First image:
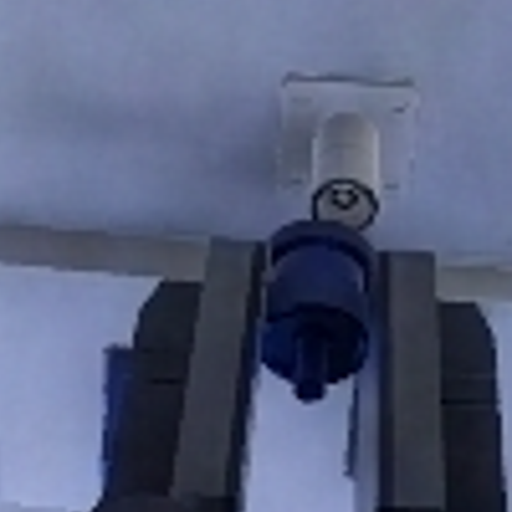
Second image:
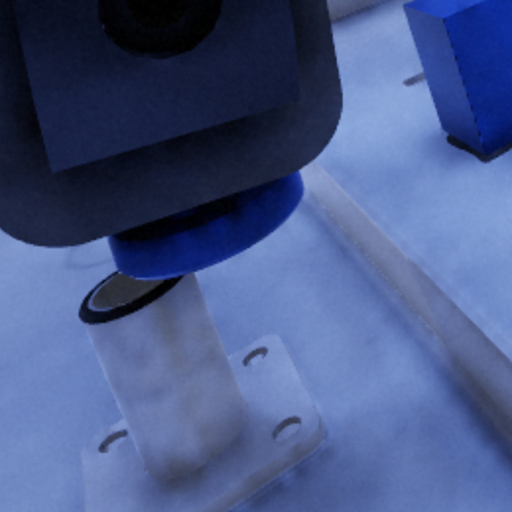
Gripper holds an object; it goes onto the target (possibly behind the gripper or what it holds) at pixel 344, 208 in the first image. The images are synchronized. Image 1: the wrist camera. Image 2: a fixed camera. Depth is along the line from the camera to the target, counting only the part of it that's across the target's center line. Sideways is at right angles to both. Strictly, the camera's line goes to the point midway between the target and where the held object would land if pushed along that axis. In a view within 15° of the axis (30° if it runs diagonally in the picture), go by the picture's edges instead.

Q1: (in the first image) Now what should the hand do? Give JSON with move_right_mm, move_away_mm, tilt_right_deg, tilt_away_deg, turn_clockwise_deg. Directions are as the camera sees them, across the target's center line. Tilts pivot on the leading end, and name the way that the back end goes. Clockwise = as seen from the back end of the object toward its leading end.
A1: {"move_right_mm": 2.8, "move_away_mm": -6.7, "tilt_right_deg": 0, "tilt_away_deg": -3, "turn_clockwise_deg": 0}
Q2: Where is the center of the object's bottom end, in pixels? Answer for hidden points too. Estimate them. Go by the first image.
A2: (318, 260)
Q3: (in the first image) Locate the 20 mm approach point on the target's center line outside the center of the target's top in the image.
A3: (339, 315)
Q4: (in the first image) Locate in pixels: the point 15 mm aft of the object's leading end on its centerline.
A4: (312, 346)
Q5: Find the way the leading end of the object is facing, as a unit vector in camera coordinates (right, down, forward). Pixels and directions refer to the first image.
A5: [0.05, -0.52, 0.85]
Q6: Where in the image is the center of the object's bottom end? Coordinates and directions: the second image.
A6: (215, 227)
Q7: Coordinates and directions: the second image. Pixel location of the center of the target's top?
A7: (134, 280)
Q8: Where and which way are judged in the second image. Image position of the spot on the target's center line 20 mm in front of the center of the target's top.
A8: (41, 56)
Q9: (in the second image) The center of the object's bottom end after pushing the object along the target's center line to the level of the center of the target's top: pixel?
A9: (224, 248)
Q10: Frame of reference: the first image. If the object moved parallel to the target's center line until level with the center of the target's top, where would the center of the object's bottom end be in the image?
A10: (319, 250)
